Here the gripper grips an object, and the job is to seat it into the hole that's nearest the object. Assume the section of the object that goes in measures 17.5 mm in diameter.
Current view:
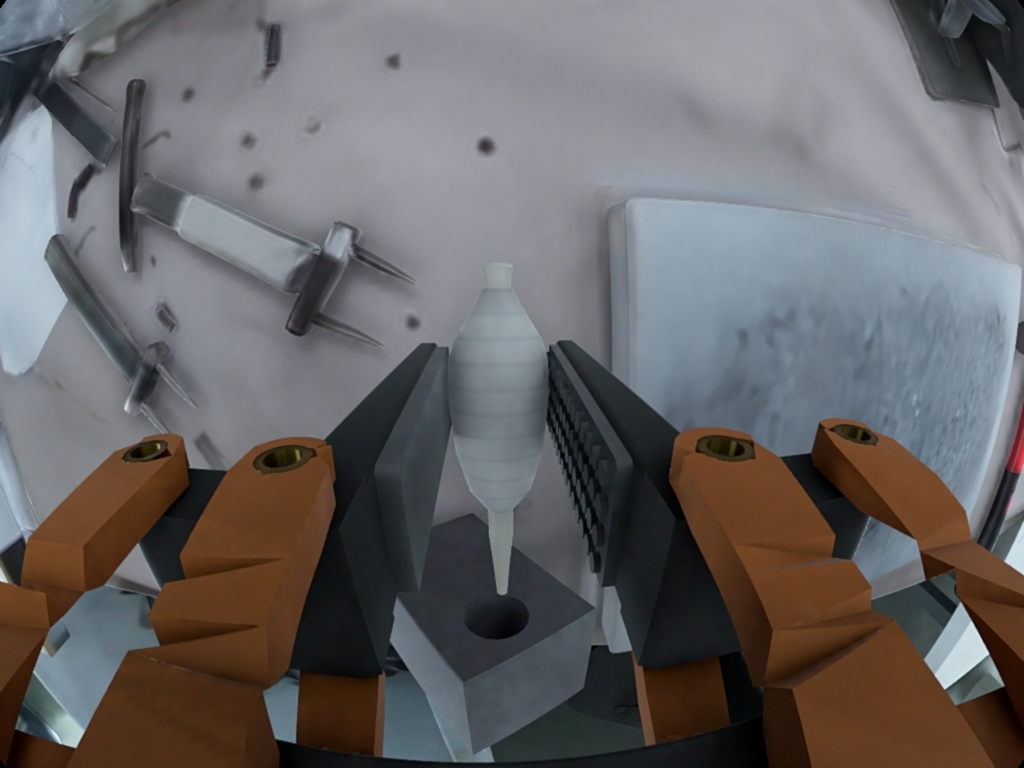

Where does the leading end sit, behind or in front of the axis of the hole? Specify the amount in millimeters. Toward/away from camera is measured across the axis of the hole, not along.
0 mm

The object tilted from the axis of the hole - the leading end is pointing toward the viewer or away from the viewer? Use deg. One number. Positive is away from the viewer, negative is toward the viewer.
-6

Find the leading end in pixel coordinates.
[502, 592]

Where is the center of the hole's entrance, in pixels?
[496, 615]

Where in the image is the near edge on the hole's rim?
[496, 639]

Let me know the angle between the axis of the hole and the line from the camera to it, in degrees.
44 degrees

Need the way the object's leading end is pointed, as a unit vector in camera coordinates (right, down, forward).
[0.01, 0.99, 0.17]

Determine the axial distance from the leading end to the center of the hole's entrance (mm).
10 mm

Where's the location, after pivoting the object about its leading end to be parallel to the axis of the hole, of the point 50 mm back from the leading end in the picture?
[500, 434]

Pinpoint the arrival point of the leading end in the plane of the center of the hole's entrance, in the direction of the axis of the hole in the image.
[502, 615]
